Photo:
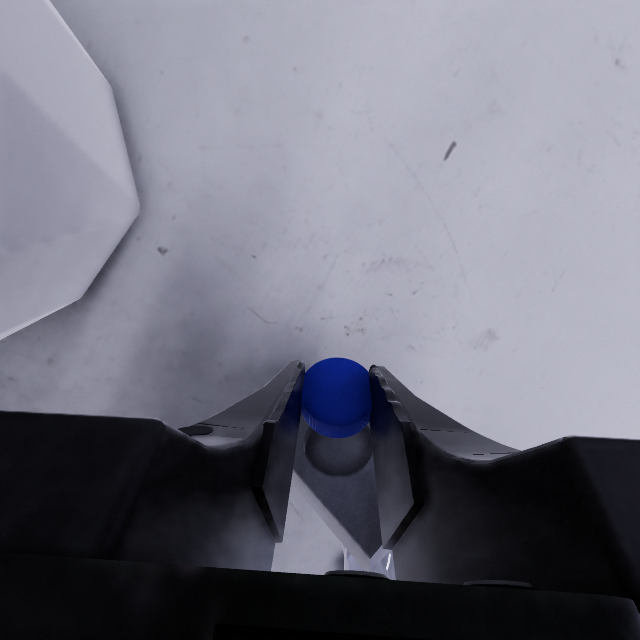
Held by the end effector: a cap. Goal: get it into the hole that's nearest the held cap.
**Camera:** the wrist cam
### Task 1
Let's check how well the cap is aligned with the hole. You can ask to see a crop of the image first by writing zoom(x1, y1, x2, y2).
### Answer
zoom(250, 380, 410, 540)
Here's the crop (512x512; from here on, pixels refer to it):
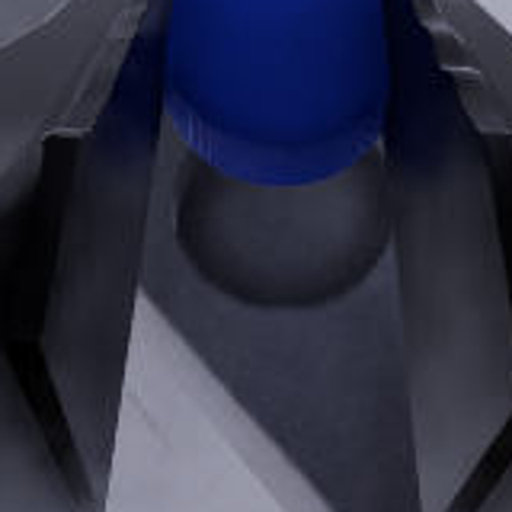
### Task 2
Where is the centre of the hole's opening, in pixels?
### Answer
(282, 196)
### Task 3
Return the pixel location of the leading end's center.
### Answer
(278, 72)
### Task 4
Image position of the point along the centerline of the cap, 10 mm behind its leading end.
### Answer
(281, 34)
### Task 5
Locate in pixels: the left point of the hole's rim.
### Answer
(170, 203)
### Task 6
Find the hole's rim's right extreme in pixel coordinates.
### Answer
(395, 190)
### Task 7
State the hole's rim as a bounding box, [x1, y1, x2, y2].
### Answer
[171, 100, 396, 308]
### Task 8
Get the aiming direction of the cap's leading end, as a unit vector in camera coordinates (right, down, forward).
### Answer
[0.00, 0.65, 0.76]
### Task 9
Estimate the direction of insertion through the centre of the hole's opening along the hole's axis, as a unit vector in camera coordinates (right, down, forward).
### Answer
[0.07, 0.75, 0.66]
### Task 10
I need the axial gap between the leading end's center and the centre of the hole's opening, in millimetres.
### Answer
30.6
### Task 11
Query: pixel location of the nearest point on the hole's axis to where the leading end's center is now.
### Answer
(273, 76)
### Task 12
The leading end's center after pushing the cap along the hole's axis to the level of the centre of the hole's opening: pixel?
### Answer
(286, 193)
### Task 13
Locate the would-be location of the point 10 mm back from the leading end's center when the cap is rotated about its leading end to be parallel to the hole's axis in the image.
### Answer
(275, 25)
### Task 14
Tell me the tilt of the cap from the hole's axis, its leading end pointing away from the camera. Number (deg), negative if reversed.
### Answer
+7.9
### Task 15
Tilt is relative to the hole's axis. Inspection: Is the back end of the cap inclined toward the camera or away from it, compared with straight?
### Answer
The back end is inclined 7.9° toward the camera.
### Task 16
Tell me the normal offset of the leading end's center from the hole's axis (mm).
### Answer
0.8
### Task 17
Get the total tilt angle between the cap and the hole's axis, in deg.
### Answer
8.7
